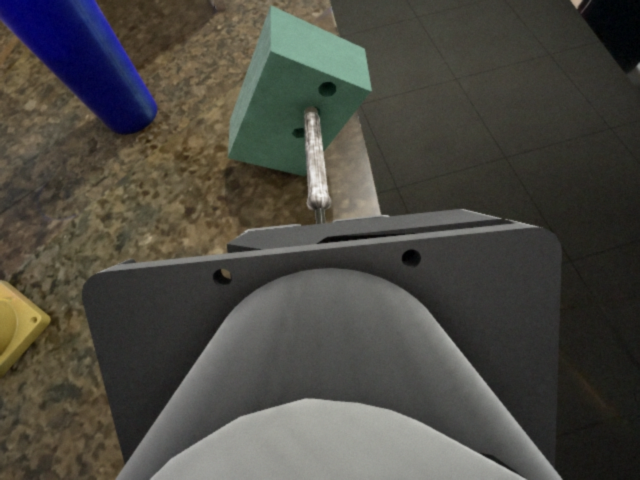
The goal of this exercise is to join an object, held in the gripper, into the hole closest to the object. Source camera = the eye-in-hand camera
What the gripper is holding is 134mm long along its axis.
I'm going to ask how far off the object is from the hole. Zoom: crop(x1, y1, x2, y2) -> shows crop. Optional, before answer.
crop(270, 70, 370, 170)
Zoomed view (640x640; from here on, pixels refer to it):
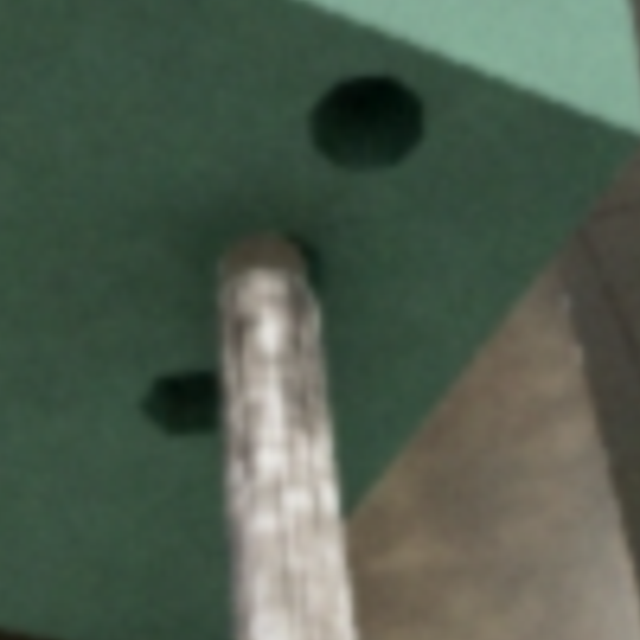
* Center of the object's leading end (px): (261, 257)
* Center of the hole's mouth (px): (271, 275)
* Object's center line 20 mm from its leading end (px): (275, 415)
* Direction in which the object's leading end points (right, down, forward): [-0.08, -0.91, 0.40]
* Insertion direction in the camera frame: [-0.06, -0.92, 0.40]

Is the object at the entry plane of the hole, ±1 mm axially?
No
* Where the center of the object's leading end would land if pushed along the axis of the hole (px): (258, 225)
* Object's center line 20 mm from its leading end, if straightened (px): (271, 415)

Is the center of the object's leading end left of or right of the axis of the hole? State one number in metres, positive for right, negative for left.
-0.0009

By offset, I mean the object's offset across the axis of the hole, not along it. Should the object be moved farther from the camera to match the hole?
Yes

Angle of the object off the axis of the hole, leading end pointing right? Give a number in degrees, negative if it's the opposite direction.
-1

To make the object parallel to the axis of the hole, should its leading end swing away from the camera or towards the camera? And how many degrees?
0°
